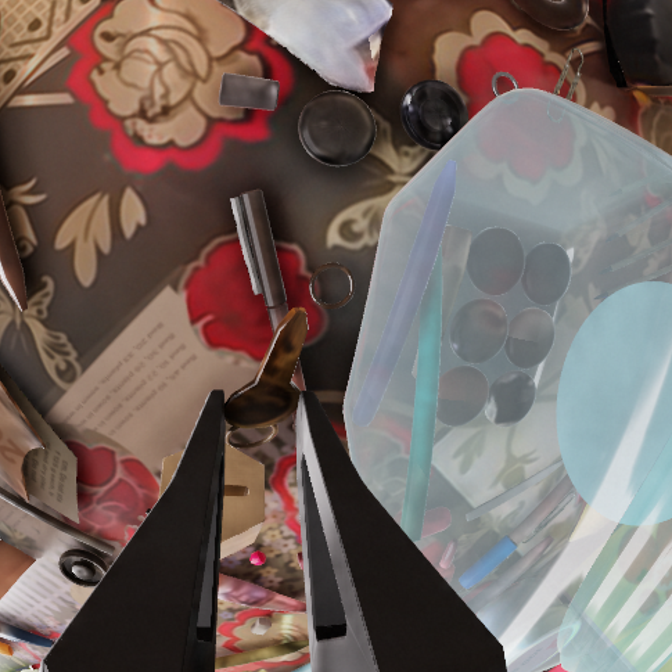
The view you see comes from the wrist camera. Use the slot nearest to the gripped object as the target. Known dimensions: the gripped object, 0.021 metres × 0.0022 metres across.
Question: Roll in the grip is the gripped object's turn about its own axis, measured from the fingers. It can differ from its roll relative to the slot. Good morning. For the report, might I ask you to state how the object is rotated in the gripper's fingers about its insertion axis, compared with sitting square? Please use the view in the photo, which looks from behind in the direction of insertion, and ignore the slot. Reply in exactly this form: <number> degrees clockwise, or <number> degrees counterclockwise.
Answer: 13 degrees counterclockwise
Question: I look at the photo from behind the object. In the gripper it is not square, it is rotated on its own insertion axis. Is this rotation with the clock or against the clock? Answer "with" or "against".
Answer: against
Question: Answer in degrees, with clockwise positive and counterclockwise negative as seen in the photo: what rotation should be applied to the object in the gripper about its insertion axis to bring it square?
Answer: +13°
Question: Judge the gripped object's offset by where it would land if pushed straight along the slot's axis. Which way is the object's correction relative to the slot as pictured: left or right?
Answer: Left
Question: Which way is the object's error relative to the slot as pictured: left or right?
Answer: Right
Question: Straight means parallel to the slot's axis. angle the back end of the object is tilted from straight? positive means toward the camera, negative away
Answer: -7°
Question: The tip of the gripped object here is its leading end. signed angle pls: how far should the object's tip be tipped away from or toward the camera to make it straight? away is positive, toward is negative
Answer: +7°
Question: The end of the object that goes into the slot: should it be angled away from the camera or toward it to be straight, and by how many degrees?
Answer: Away from the camera, 7°
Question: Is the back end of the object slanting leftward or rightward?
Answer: It slants rightward.
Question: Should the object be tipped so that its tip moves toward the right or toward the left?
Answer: Its tip should move toward the right.
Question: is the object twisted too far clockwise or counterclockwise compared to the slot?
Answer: counterclockwise
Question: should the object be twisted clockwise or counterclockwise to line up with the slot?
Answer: clockwise
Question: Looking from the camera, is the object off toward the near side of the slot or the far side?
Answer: Far side
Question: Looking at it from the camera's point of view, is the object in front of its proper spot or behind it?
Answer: behind
